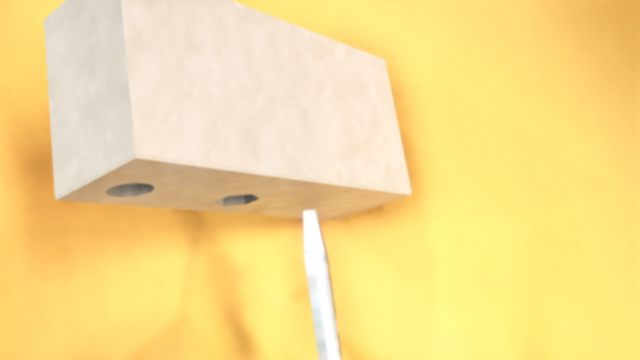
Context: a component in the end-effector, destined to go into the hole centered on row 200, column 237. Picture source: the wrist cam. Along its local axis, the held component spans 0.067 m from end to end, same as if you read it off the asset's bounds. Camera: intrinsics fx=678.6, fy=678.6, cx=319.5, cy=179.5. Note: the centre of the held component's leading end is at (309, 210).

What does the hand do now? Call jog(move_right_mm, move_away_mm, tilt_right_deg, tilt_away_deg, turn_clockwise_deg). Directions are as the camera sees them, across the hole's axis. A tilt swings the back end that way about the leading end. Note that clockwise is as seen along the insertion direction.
jog(-12.6, 8.6, 0, -12, 0)
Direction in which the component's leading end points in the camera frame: [-0.14, -0.99, 0.05]
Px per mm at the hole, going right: 5.3
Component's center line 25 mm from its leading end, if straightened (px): (332, 355)
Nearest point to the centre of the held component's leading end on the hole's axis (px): (241, 230)
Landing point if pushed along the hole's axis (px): (304, 178)
